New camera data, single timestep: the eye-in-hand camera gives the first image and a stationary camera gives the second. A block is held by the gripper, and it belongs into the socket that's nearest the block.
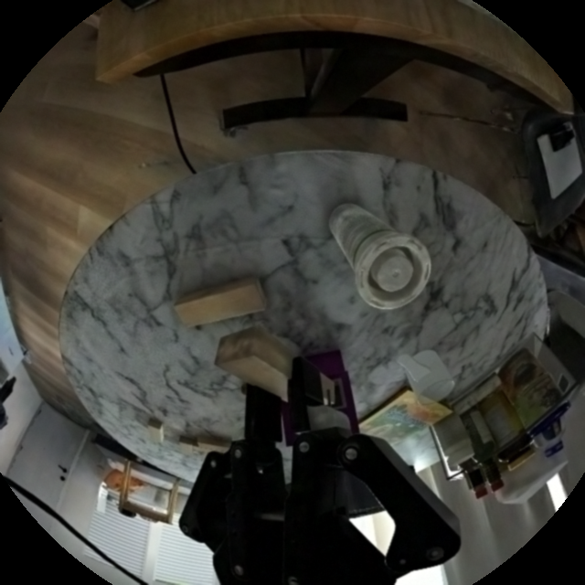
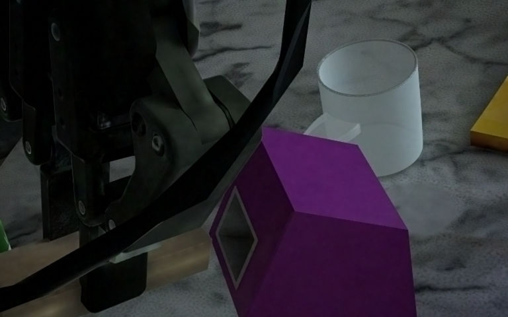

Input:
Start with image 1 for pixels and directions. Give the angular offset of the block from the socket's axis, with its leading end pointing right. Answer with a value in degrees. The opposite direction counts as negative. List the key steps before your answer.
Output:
Leading end at (317,395)
50 mm back along its center line: (270,368)
If it were straight, that would be at (306,390)
The difference has a component of 38.5 px left
At about 2.09 px/mm, that's 38.5 / 2.09 = 18.4 mm
Its back end leans asin(18.4 / 50) = 22° that way, so its leading end points right
Answer: 22
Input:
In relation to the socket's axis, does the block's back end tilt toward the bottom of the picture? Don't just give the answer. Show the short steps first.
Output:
Leading end at (317,395)
50 mm back along its center line: (270,368)
If it were straight, that would be at (306,390)
The difference has a component of 24.6 px toward the top of the picture
At about 2.08 px/mm, that's 24.6 / 2.08 = 11.8 mm
Its back end leans asin(11.8 / 50) = 14° that way, so its leading end points toward the bottom of the picture
Answer: no
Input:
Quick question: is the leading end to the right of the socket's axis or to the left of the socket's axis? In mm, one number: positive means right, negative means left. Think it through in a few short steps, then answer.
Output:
Leading end at (317,395), socket at (321,397)
Gap along the axis ≈ 16.3 mm
Pushed straight in, it lands at (320,396)
Its miss has a component of 1.0 px left
Scale that way ≈ 1.4 px/mm
Offset = 1.0 / 1.4 = 0.7 mm
Answer: -0.7
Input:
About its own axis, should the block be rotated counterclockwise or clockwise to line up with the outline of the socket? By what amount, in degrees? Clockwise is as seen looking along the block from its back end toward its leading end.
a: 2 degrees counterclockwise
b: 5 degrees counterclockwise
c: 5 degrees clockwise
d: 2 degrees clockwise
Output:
b
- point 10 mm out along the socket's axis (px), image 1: (319,396)
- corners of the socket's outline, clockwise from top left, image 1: (299,388), (338,380), (342,405), (303,412)
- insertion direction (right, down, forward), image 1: [0.20, 0.46, 0.86]
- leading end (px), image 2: (192,231)
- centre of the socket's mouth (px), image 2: (235,236)
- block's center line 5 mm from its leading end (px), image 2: (180,236)
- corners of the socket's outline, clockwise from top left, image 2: (235,192), (254,239), (236,282), (218,233)
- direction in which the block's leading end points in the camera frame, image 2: [0.83, -0.27, 0.48]
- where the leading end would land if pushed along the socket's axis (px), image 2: (235,238)
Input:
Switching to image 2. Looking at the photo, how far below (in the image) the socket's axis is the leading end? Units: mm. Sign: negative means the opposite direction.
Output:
0.6
